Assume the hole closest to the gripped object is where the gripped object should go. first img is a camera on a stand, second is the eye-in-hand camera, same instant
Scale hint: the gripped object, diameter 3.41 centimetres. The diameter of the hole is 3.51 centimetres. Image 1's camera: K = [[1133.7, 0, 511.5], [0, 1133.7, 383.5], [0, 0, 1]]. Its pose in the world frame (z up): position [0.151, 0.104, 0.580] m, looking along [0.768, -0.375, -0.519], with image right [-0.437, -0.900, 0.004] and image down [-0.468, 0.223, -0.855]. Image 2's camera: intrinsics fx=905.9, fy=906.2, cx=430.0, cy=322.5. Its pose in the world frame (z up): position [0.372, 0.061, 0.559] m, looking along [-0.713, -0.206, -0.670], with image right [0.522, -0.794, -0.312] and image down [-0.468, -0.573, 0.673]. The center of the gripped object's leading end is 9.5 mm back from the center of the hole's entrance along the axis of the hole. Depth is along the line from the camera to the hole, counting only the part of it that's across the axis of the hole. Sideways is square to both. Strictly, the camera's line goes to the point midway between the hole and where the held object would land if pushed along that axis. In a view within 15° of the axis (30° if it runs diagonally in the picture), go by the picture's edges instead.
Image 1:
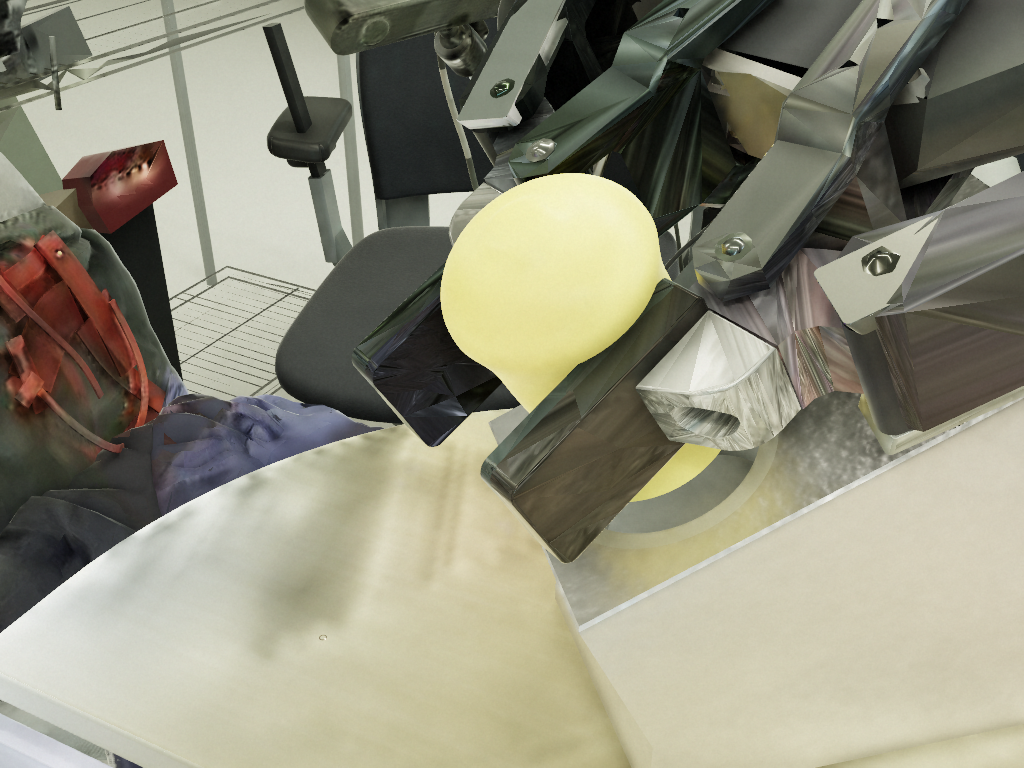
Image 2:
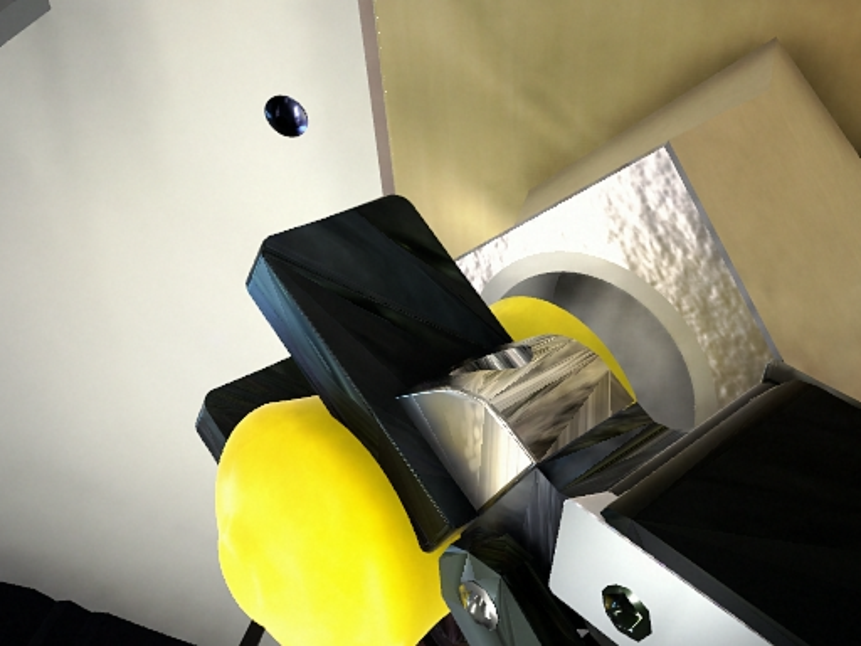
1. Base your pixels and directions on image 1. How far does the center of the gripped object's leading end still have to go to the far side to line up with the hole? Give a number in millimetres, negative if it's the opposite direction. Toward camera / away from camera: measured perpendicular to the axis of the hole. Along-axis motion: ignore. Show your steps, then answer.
Image 1: leading end at (640, 412), hole at (658, 451)
Image 2: leading end at (549, 412), hole at (580, 385)
Let g be the gap along the axis, d the offset away from image 1's camera, and s the offset to the right in image 1
s ≈ 0.1 mm
In image 1 it looks 7.1 mm out along the axis: 0.72 g + 0.7 d = 7.1
In image 2 it looks 5.7 mm out along the axis: 0.63 g - 0.73 d + 0.26 s = 5.7
Solving: g = 9.5 mm, d = 0.4 mm
=> -0.4
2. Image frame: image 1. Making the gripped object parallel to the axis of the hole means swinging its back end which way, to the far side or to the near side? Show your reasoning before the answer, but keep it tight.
Leading end at (640, 412)
30 mm back along its center line: (571, 308)
If it were straight, that would be at (576, 278)
The difference has a component of 21.2 px to the near side
At about 3.86 px/mm, that's 21.2 / 3.86 = 5.5 mm
Its back end leans asin(5.5 / 30) = 11° that way, so its leading end points to the far side
=> Far side
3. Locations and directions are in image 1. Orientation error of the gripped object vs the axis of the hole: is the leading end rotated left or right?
Right
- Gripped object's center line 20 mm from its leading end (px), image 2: (441, 470)
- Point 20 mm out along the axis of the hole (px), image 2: (505, 446)
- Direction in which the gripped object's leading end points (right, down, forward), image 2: [0.76, -0.31, 0.57]
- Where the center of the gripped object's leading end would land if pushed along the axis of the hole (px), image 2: (583, 385)
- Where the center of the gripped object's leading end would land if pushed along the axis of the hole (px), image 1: (658, 449)
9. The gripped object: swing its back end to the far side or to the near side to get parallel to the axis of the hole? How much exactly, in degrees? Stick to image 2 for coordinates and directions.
8° to the near side
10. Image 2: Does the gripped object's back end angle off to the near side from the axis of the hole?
No
